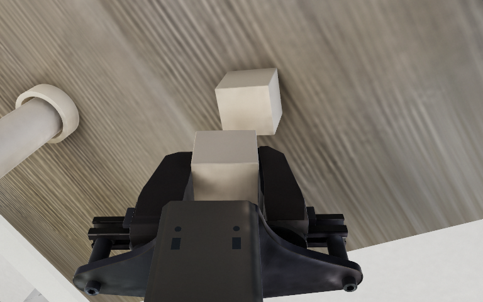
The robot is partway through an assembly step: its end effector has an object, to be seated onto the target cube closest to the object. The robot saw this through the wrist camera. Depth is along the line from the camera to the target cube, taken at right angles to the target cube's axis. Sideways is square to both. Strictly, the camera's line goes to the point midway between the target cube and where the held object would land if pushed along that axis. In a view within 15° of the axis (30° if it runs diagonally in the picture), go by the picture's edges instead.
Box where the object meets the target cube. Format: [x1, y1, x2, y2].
[160, 70, 320, 230]
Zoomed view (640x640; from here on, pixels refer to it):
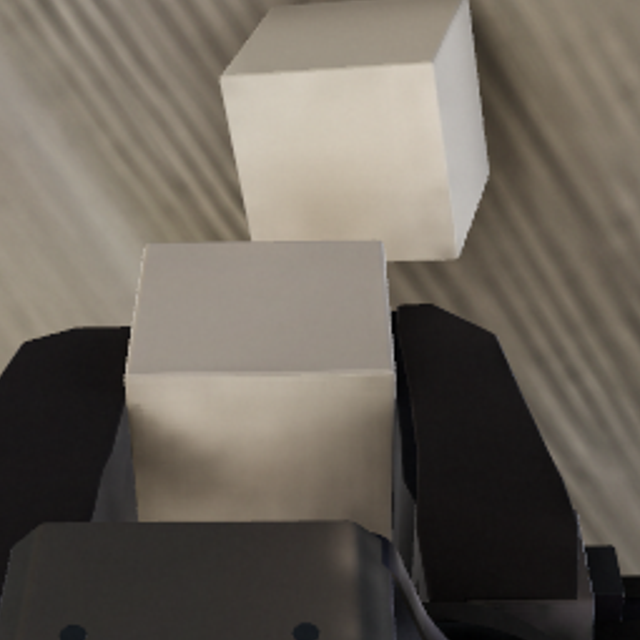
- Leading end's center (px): (267, 341)
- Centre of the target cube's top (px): (339, 170)
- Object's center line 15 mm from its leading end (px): (266, 412)
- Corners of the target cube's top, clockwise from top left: (215, 74), (434, 62), (460, 264), (254, 268)
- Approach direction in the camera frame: [0.25, -0.52, 0.82]
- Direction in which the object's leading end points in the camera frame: [-0.02, -0.56, 0.83]
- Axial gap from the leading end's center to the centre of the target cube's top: 31 mm
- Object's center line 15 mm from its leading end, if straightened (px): (232, 407)
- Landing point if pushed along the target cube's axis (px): (327, 226)
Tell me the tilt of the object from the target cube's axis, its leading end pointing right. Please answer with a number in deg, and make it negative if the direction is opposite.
-15
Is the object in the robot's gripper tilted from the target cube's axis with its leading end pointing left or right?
Left
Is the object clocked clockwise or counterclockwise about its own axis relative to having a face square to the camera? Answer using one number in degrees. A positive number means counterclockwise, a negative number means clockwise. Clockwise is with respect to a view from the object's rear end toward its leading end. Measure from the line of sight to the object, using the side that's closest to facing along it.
+2
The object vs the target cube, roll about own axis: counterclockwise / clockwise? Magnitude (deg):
9° clockwise
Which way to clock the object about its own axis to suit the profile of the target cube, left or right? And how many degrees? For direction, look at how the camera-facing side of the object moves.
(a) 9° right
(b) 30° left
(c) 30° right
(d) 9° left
d
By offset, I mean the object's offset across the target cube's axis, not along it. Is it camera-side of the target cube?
No.
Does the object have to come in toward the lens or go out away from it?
in
